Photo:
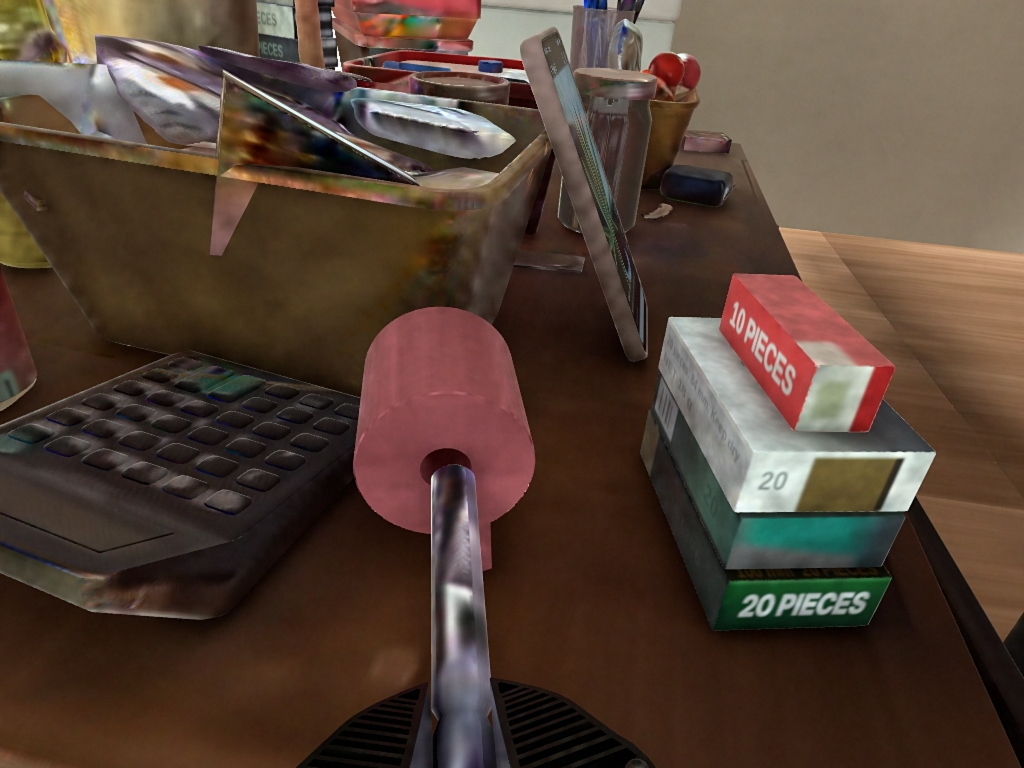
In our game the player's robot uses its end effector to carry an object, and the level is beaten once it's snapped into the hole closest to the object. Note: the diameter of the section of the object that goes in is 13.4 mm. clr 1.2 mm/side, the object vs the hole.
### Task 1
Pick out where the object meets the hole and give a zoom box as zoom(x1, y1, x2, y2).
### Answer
zoom(330, 400, 550, 620)
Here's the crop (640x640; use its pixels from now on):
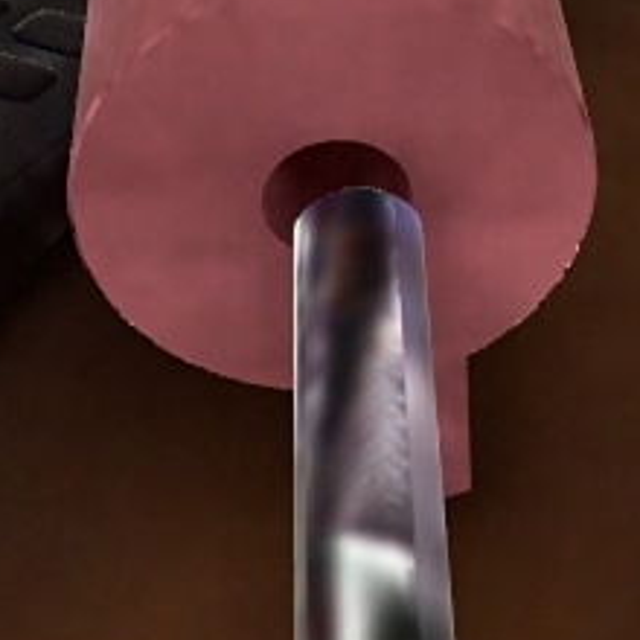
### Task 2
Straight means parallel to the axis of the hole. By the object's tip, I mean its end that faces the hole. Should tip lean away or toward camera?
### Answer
away
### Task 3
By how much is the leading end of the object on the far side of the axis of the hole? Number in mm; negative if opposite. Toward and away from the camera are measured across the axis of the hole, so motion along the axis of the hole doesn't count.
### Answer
-1.8
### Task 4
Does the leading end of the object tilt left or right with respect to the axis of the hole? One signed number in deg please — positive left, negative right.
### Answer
-2
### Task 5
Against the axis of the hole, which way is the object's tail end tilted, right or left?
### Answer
left
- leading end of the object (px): (357, 211)
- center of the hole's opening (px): (337, 200)
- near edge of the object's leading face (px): (354, 177)
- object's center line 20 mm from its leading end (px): (364, 375)
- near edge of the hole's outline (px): (332, 139)
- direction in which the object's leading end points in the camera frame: [-0.09, -0.69, 0.71]
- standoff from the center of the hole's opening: 4.4 mm
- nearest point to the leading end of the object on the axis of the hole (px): (338, 226)
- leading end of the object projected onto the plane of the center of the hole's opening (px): (355, 185)
